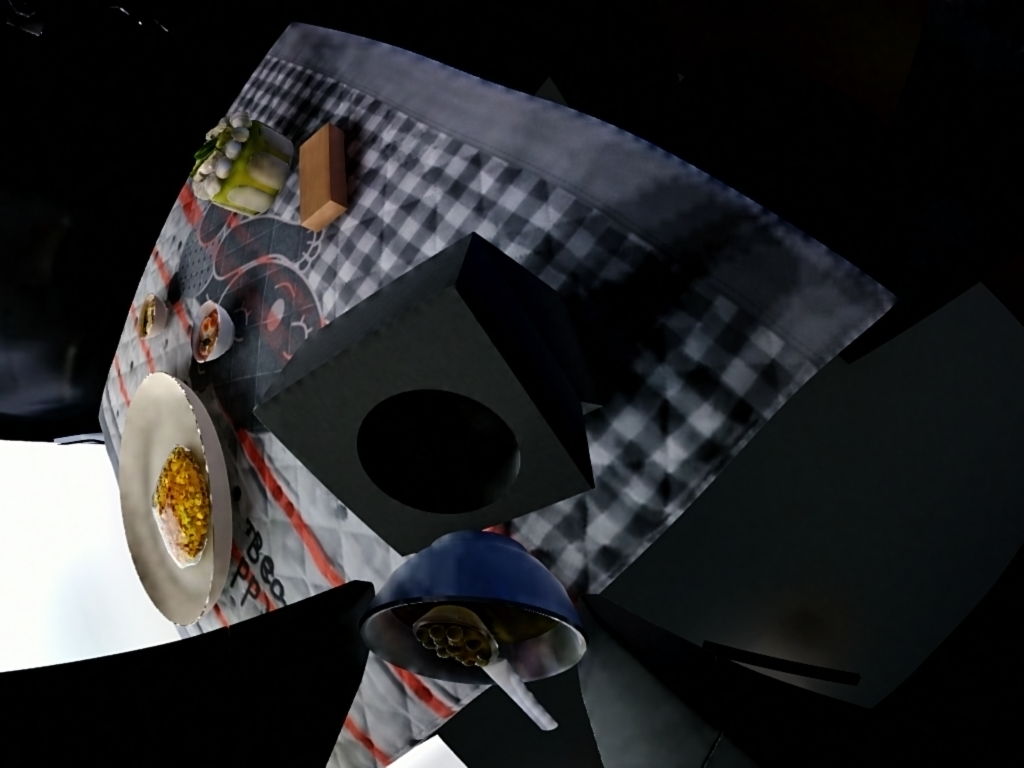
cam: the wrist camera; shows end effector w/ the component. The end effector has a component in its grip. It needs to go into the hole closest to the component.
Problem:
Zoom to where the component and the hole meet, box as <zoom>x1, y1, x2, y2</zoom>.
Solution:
<zoom>290, 278, 780, 768</zoom>
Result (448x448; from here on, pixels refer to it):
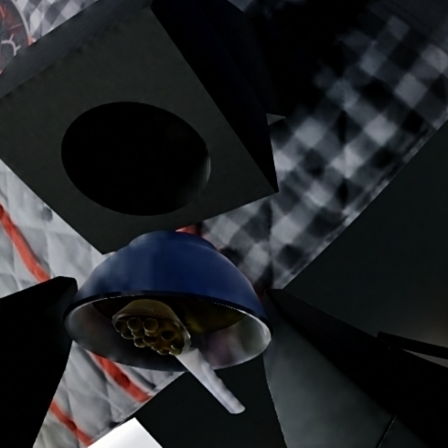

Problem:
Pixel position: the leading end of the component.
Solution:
(172, 257)

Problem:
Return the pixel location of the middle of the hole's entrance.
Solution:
(134, 165)

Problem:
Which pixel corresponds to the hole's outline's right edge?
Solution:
(209, 176)

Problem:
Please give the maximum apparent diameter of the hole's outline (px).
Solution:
151 px

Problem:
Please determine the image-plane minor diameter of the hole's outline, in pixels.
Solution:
111 px

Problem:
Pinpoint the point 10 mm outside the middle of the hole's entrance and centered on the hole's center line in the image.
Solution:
(129, 191)

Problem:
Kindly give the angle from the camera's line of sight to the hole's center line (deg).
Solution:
43 degrees

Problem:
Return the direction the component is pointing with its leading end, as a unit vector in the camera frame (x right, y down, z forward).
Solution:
[0.02, -0.59, 0.80]

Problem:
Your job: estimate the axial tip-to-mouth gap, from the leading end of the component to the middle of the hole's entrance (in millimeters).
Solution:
30.4 mm

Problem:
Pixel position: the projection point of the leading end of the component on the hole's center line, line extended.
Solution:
(116, 254)

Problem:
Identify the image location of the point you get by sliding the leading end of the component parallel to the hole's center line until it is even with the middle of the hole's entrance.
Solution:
(180, 166)

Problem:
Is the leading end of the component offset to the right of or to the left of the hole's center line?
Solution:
right

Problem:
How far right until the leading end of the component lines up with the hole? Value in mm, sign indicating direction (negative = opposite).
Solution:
-12.4

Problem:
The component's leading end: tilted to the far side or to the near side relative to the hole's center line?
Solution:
near side

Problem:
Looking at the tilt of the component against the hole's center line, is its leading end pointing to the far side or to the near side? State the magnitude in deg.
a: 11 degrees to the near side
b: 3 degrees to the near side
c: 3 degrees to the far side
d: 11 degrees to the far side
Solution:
b
